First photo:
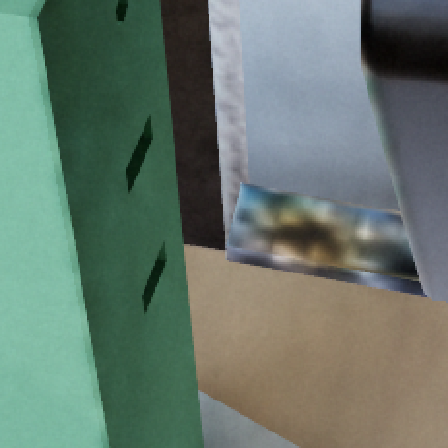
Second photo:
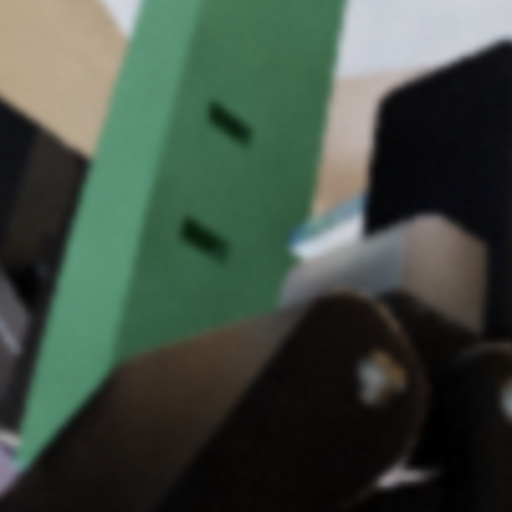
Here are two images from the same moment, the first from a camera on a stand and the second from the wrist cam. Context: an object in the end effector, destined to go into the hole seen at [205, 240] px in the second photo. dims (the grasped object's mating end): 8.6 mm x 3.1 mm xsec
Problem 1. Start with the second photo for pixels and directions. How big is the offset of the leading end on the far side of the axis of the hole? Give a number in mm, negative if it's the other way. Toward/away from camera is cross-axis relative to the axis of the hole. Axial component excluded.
6
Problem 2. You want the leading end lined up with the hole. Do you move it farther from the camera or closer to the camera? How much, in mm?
Closer, 6 mm
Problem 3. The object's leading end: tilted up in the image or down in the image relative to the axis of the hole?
Down
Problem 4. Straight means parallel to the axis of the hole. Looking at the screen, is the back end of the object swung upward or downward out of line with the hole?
upward
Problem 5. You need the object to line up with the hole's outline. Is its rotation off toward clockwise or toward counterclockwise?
It's off toward counterclockwise.
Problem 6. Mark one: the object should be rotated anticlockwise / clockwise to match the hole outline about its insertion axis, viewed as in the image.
clockwise
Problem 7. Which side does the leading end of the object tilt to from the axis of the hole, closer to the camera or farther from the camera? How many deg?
Closer, 1 degree
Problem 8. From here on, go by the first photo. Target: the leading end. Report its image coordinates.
[233, 221]
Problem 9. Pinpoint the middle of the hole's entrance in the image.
[139, 153]
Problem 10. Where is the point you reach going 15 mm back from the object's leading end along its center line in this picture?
[368, 246]
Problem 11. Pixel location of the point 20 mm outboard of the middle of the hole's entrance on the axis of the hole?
[311, 181]
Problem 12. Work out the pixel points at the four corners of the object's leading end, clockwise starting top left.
[241, 181], [241, 197], [225, 261], [225, 246]
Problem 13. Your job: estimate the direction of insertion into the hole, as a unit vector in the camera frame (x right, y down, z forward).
[-0.97, -0.17, 0.15]
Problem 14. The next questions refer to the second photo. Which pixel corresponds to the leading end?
[309, 249]
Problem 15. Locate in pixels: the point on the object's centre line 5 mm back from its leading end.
[333, 236]
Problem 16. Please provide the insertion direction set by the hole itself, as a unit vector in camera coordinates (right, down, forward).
[-0.83, 0.32, 0.45]
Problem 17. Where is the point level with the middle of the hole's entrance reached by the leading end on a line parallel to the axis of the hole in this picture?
[244, 271]
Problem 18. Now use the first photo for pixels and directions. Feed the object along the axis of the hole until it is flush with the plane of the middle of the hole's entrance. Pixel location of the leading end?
[116, 201]
